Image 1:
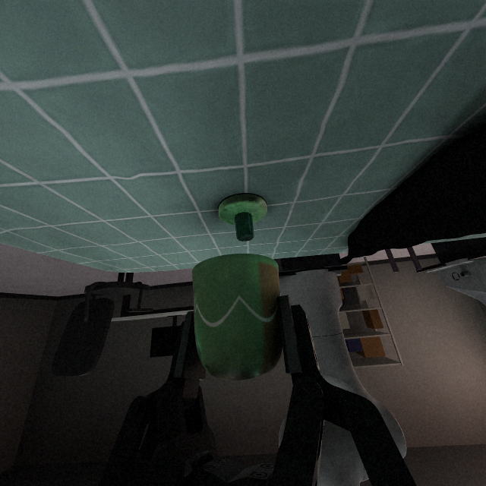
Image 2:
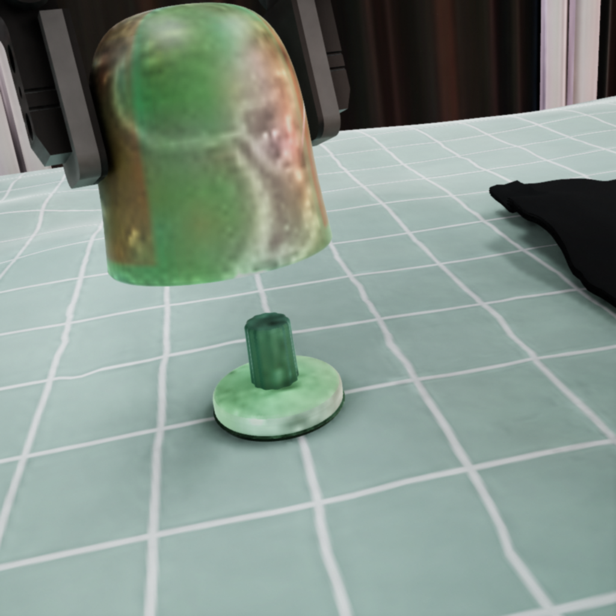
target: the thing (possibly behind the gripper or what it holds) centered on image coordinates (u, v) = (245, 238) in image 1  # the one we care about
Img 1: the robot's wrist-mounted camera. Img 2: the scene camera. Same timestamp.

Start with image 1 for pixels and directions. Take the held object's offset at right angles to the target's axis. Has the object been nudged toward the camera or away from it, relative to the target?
Away from it
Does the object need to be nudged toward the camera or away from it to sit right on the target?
Toward it
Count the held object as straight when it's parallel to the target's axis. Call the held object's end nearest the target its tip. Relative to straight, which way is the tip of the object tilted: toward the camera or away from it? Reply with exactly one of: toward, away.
away
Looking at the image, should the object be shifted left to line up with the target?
No
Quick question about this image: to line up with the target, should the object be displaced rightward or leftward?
It should be displaced rightward.
